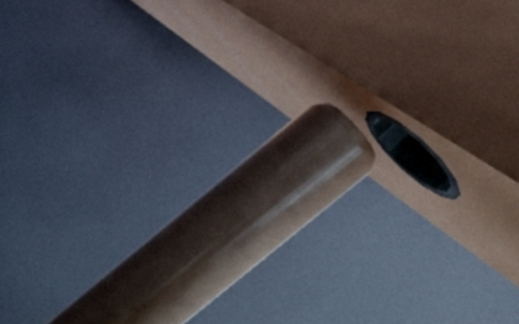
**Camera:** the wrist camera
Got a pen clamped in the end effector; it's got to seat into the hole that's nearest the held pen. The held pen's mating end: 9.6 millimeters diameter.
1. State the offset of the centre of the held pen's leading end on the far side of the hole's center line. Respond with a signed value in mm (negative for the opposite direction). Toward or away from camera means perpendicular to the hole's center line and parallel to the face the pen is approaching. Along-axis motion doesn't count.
-2.0
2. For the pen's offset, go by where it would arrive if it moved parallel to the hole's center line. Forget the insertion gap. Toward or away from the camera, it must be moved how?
Away from the camera
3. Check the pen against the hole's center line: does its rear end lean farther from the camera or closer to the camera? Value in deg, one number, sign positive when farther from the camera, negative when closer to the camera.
2
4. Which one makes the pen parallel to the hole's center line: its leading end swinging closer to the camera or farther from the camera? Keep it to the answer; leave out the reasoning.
farther
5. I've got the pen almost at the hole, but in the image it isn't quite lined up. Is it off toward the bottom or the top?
top
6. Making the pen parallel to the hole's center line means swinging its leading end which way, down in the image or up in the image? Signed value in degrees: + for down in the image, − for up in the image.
-3
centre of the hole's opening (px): (410, 155)
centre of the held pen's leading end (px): (349, 130)
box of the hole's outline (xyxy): [373, 119, 450, 190]
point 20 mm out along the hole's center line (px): (272, 279)
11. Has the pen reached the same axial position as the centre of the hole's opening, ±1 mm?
no
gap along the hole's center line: 3.2 mm
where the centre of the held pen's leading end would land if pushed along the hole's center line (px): (372, 110)
